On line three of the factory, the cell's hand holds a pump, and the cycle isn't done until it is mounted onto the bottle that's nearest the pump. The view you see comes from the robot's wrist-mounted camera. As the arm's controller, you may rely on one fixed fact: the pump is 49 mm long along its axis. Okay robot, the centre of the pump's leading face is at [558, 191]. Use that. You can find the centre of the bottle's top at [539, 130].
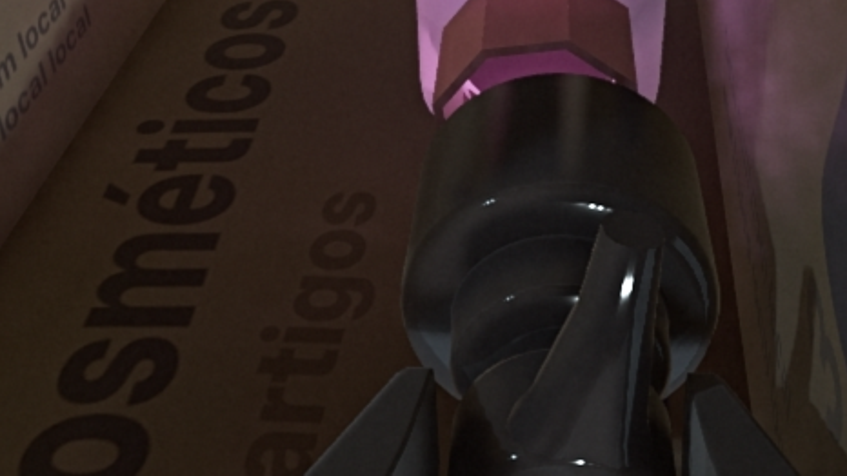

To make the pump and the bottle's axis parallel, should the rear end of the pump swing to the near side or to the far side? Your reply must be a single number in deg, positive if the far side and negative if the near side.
4
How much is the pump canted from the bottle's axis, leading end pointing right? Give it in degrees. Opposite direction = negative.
0
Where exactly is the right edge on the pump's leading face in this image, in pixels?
[698, 191]
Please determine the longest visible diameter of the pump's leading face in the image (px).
278 px
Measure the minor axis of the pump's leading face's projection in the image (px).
225 px
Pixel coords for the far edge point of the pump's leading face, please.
[558, 299]
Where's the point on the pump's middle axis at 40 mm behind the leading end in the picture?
[561, 452]
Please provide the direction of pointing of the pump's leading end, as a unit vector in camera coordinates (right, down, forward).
[0.01, -0.43, 0.90]
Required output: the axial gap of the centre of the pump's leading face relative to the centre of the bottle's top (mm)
12 mm
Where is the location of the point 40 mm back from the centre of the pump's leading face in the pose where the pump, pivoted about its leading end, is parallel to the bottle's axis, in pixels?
[563, 469]
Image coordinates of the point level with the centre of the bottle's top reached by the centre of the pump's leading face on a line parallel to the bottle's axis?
[557, 132]
